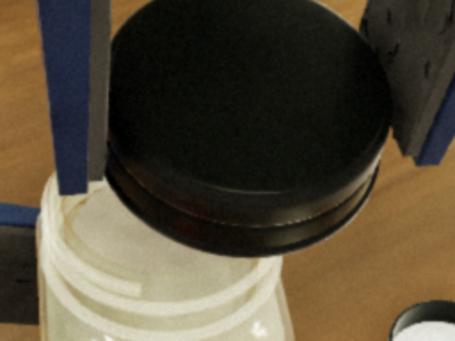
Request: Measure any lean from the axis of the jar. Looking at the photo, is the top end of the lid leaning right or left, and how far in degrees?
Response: Right, 2°

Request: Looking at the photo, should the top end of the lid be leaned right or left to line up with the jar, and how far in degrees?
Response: Left, 2°

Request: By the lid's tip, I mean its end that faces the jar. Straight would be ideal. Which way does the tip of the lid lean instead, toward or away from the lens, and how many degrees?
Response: Away from the lens, 10°

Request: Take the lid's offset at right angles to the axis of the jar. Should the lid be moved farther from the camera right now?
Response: Yes

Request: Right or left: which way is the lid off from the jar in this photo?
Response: It's off to the right.

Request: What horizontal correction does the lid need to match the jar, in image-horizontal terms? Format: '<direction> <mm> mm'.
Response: left 10 mm

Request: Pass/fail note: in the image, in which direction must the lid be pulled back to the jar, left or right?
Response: Left
